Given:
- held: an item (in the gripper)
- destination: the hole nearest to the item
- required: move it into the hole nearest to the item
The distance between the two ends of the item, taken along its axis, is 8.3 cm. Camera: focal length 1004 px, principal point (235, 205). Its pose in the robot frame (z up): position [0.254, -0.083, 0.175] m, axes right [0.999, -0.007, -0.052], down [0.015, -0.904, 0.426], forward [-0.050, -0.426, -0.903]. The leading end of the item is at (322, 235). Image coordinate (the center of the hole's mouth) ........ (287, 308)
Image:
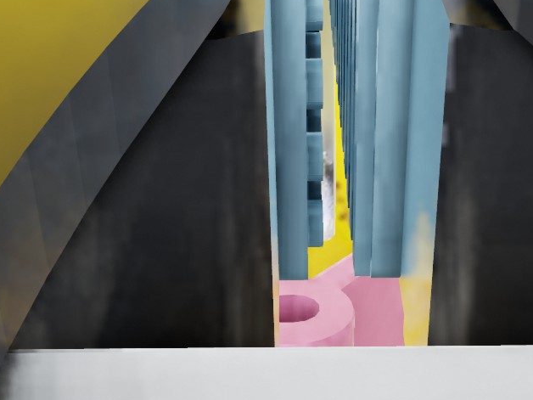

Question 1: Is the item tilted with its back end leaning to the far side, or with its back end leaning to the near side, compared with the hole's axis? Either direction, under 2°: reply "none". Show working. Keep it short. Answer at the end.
Leading end at (322, 235)
30 mm back along its center line: (324, 27)
If it were straight, that would be at (324, 17)
The difference has a component of 8.4 px to the near side
At about 2.17 px/mm, that's 8.4 / 2.17 = 3.9 mm
Its back end leans asin(3.9 / 30) = 7° that way, so its leading end points to the far side
Answer: near side
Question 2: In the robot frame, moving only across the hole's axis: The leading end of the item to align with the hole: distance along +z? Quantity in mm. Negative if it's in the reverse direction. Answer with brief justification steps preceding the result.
Move right ≈ -4.8 mm, along [1.00, 0.02, 0.01]
Move to the far side ≈ 3.3 mm, along [0.01, 0.00, -1.00]
z: -4.8 × 0.01 + 3.3 × -1.0 = -3.3 mm
Answer: -3.3
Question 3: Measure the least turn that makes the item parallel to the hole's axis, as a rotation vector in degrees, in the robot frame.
[-7, 0, 0]
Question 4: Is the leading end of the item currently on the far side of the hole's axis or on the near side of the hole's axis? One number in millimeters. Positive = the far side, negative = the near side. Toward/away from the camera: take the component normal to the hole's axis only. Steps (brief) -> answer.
Leading end at (322, 235), hole at (287, 308)
Gap along the axis ≈ 13.5 mm
Pushed straight in, it lands at (321, 320)
Its miss has a component of 12.2 px to the near side
Scale that way ≈ 3.67 px/mm
Offset = 12.2 / 3.67 = 3.3 mm
Answer: -3.3
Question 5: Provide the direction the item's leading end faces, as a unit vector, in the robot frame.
[0.02, -0.99, -0.13]
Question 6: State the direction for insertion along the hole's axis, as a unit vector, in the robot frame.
[0.02, -1.00, 0.00]
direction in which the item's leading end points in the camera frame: [0.04, 0.84, 0.54]
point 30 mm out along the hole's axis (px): (286, 112)
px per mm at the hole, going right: 6.9
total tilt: 7°
